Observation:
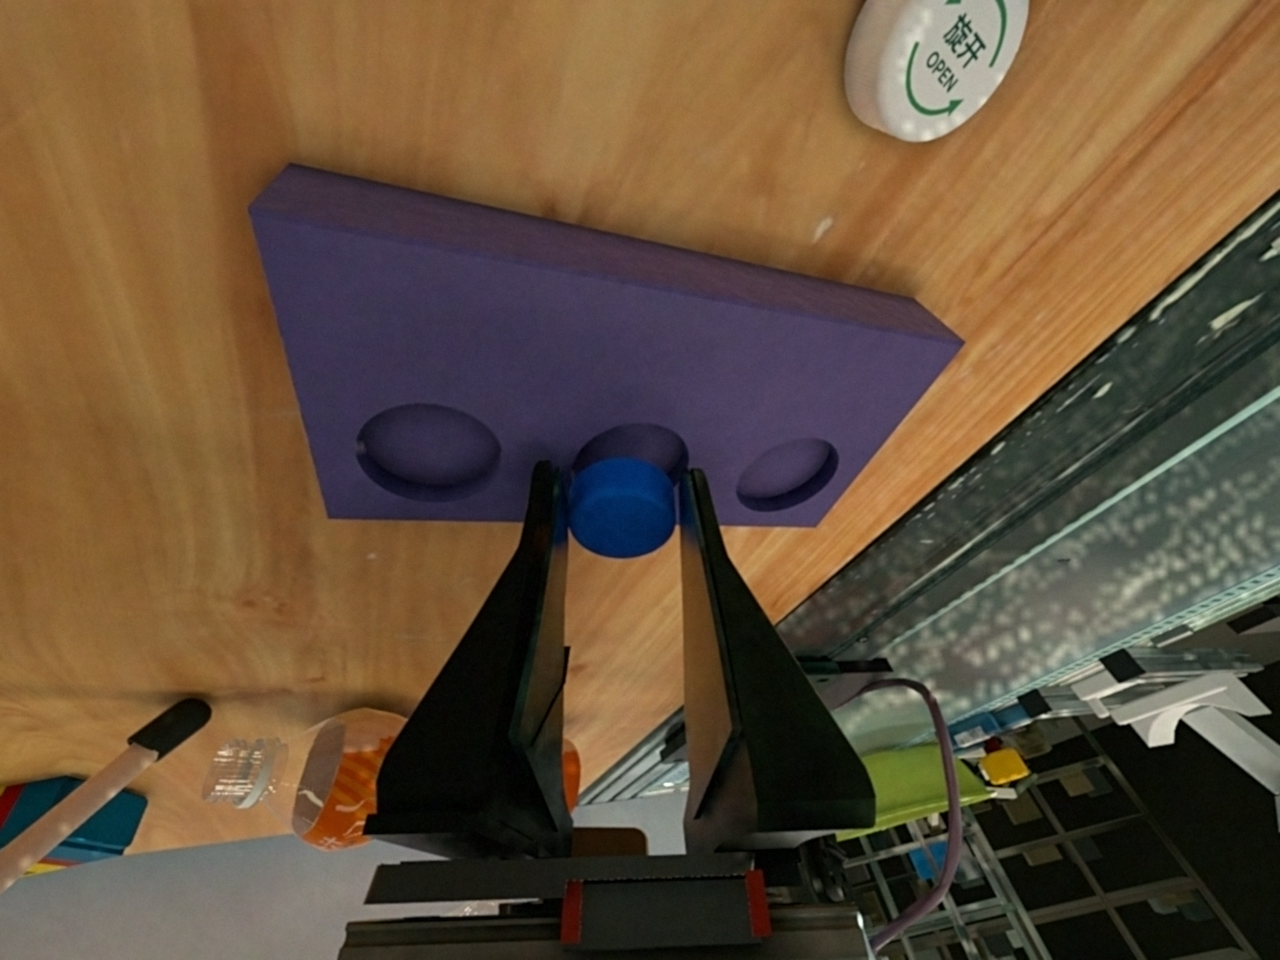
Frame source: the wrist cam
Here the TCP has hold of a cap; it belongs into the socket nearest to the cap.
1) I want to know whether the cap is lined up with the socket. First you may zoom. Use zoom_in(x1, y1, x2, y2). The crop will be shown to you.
zoom_in(480, 310, 780, 610)
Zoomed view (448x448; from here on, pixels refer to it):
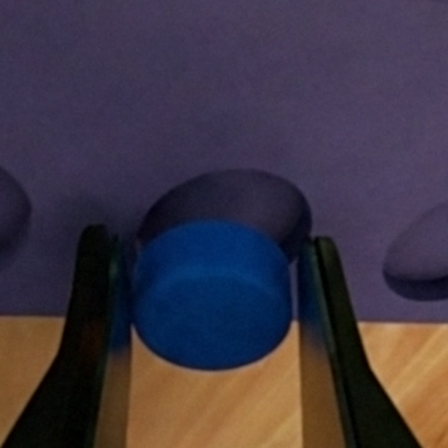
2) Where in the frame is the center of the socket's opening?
(225, 237)
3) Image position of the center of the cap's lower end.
(212, 279)
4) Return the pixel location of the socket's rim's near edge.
(211, 171)
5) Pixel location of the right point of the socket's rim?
(312, 216)
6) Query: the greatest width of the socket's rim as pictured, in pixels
179 px
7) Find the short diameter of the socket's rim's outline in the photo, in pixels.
122 px
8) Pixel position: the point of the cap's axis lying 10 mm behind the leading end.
(212, 317)
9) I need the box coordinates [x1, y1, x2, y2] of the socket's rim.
[136, 168, 312, 295]
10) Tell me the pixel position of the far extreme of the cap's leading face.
(224, 329)
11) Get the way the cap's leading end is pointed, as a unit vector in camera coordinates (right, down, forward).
[-0.03, -0.69, 0.73]
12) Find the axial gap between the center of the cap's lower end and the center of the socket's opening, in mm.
10 mm
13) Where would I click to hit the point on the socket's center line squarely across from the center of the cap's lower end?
(234, 272)
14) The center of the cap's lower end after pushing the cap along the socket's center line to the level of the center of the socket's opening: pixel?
(204, 244)
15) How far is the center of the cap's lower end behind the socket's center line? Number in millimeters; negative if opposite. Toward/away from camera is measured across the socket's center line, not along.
0
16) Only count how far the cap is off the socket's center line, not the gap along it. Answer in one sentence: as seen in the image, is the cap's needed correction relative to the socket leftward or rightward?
Its needed correction is rightward.
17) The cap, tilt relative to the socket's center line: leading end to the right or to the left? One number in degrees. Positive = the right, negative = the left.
+9
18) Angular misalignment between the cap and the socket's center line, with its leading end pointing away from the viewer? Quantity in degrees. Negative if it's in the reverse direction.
+5
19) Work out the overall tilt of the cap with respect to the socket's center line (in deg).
10°
